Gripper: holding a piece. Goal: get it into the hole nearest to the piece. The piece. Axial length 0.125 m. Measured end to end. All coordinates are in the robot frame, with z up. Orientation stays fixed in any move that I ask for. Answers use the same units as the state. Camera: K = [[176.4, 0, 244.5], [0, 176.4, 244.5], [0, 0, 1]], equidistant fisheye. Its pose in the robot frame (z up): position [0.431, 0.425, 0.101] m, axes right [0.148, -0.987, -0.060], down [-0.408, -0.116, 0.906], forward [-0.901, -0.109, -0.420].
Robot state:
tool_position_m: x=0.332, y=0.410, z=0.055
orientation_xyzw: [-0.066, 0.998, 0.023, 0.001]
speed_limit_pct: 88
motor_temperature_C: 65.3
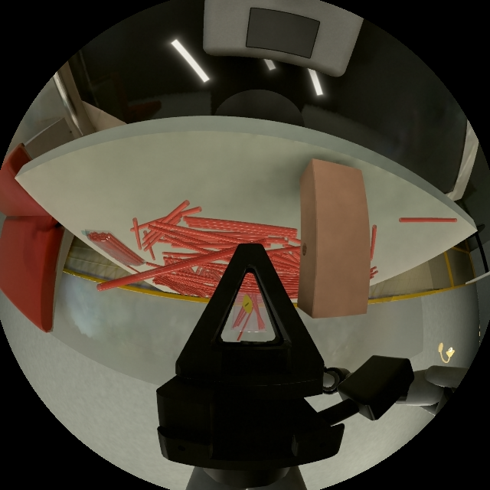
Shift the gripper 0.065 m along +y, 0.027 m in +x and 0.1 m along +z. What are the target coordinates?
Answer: x=0.359, y=0.475, z=0.155
